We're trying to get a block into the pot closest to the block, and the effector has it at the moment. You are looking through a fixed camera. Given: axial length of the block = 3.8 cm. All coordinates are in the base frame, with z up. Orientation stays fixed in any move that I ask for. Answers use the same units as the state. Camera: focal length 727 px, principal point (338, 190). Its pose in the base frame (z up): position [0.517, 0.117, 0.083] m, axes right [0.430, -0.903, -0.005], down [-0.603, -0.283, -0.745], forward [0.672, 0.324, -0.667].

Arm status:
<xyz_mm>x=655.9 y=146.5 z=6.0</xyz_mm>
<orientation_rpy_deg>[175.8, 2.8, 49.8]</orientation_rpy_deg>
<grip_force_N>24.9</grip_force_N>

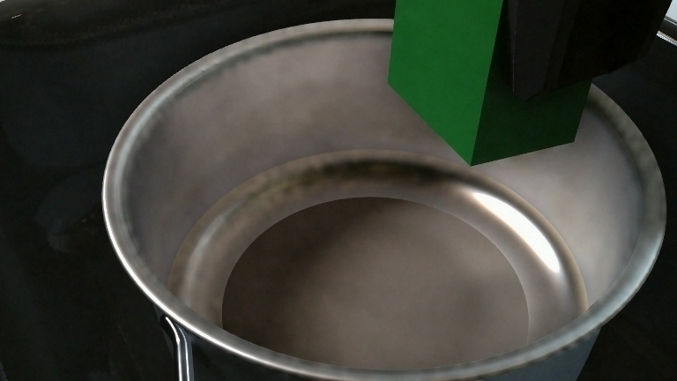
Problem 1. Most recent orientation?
[175.8, 2.8, 49.8]
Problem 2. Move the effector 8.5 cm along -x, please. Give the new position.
x=570.9 y=146.5 z=6.0
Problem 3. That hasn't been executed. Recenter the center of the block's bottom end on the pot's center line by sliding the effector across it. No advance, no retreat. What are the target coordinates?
x=639.3 y=163.1 z=6.0
